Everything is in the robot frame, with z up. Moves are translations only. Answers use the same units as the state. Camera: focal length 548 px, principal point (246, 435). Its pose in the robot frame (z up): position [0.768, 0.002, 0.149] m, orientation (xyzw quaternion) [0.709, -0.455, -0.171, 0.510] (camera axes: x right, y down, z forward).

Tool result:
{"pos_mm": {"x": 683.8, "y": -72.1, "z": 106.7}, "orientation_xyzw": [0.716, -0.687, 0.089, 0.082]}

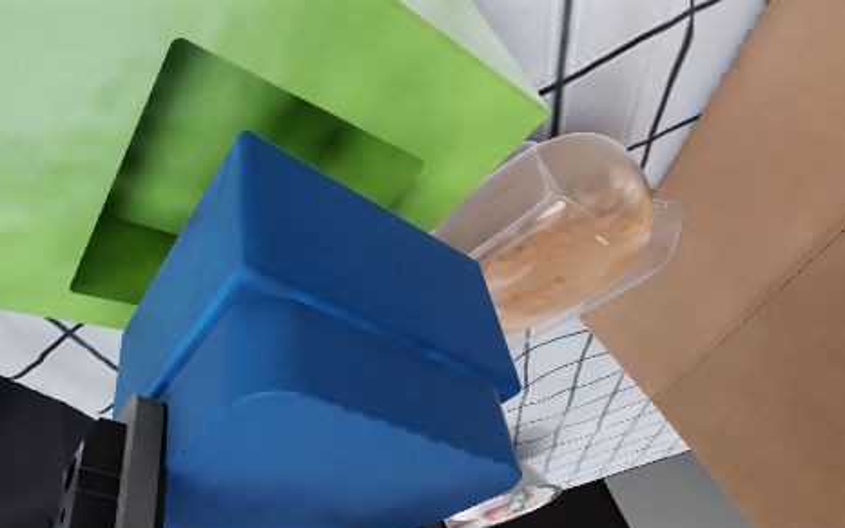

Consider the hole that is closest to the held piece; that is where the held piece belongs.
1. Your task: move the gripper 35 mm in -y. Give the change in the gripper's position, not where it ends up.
{"x": 0.0, "y": -35.0, "z": 0.0}
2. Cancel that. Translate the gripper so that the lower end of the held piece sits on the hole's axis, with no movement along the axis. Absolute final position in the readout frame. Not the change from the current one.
{"x": 686.2, "y": -60.5, "z": 106.7}
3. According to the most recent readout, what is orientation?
[0.716, -0.687, 0.089, 0.082]
